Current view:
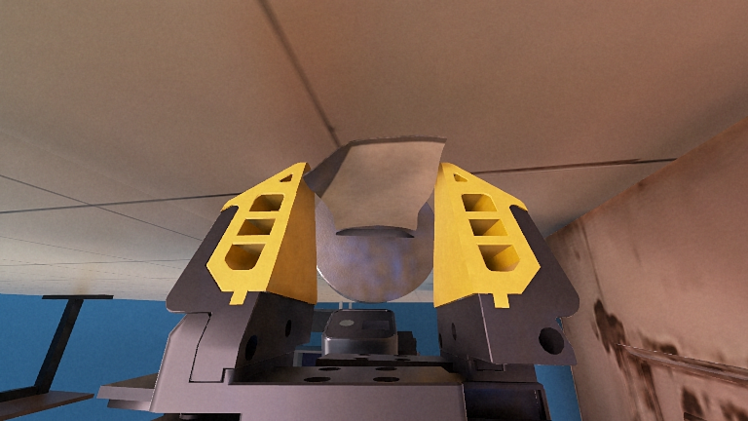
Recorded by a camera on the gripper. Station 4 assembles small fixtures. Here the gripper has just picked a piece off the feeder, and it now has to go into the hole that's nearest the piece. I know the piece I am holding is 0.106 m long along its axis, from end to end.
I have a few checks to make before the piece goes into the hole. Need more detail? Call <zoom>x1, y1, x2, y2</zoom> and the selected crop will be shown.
<zoom>310, 140, 460, 290</zoom>
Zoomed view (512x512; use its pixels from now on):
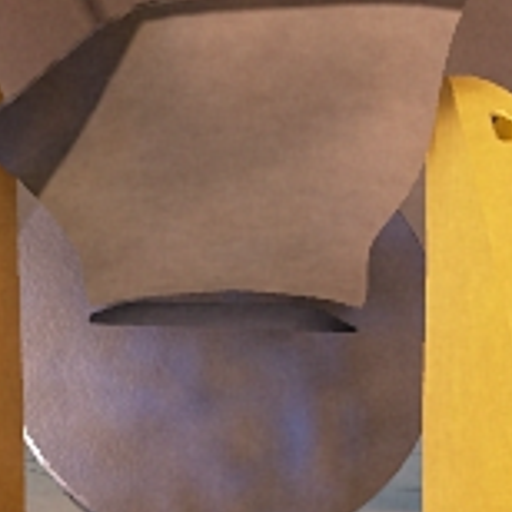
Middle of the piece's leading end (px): (225, 298)
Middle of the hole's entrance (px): (224, 314)
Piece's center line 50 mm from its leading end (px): (228, 206)
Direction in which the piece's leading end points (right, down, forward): [0.00, 0.35, 0.94]
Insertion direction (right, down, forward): [-0.09, 0.36, 0.93]
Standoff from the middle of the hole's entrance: 4.7 mm
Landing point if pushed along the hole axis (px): (223, 304)
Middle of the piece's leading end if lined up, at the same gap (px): (226, 308)

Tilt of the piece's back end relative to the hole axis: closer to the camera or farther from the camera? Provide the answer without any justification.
Closer

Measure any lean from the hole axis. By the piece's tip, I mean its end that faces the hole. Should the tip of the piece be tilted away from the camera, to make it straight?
No

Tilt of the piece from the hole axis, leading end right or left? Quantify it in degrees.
Right, 5°

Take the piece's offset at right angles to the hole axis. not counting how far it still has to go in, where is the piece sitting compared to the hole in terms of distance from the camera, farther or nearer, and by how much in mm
farther, 2.2 mm

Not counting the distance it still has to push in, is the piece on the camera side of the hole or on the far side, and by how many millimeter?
On the far side, 2.2 mm.
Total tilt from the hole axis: 5°
